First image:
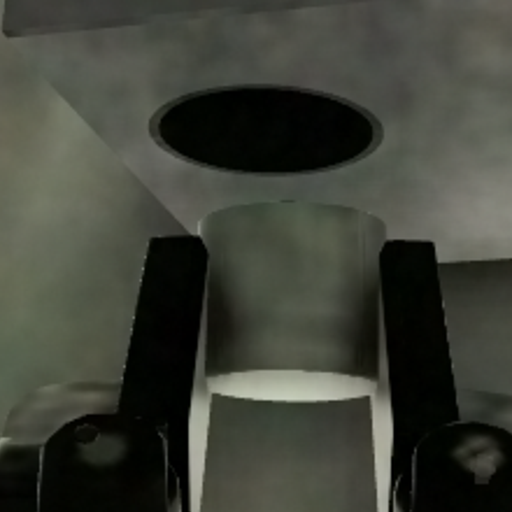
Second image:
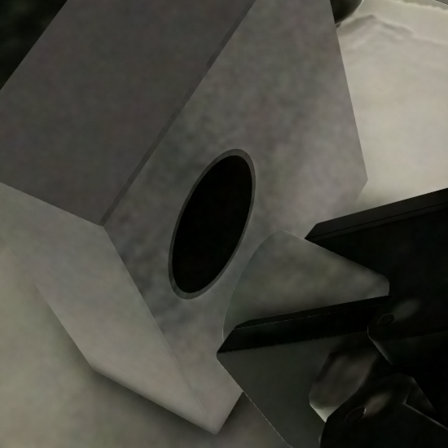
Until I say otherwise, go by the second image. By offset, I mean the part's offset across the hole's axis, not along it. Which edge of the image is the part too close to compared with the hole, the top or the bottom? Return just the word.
bottom
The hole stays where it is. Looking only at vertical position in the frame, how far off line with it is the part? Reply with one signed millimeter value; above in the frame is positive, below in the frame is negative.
-7.2 mm
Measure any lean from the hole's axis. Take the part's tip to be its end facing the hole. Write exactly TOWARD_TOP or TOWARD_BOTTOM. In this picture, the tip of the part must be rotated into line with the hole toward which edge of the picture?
TOWARD_BOTTOM
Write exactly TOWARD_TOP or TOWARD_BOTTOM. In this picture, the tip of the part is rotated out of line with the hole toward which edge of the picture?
TOWARD_TOP
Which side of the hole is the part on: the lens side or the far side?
the far side
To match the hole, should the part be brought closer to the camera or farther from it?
Closer
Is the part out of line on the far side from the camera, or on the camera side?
On the far side from the camera, 15.0 mm.
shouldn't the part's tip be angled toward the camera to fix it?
no
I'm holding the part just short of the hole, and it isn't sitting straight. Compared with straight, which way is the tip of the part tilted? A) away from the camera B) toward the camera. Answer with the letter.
B
